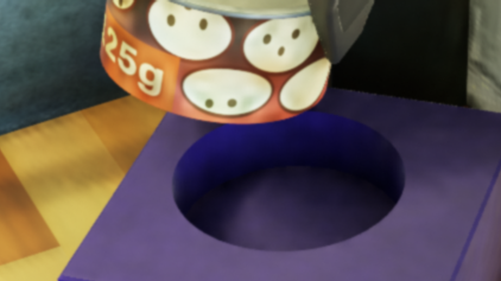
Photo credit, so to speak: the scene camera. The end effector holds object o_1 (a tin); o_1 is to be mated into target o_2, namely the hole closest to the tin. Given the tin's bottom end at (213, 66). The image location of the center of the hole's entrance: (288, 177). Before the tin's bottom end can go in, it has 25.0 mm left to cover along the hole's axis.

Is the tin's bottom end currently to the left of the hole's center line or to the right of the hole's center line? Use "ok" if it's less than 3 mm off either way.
Left

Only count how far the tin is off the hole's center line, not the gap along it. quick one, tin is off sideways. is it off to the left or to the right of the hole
to the left

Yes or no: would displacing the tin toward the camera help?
Yes

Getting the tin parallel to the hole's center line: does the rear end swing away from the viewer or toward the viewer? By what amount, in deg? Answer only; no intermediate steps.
Toward, 5.5°

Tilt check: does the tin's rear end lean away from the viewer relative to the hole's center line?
Yes

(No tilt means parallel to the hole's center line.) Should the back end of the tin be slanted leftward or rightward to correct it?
It should be slanted leftward.

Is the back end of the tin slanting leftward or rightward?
It slants rightward.

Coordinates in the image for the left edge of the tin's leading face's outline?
(100, 52)

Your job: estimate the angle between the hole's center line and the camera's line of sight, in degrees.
53.1°

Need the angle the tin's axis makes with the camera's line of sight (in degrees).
62.6°

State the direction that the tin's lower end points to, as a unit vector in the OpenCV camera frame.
[-0.14, 0.84, 0.53]

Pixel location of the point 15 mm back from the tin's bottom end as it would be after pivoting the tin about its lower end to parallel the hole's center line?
(209, 19)

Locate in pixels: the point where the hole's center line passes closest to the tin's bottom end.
(283, 101)

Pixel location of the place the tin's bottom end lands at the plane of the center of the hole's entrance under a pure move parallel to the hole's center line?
(220, 141)

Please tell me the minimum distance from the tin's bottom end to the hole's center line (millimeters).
26.3 mm
